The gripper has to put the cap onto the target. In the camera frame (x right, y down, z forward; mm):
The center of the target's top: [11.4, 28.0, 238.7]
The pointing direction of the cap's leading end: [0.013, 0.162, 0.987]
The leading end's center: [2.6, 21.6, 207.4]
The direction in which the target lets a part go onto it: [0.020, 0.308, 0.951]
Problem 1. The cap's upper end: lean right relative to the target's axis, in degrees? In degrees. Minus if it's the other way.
0
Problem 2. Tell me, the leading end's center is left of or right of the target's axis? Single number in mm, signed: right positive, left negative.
-8.2
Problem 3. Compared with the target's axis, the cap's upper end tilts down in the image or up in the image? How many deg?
Down, 9°
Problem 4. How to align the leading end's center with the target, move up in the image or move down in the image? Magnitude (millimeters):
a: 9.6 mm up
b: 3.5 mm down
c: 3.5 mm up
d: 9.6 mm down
c
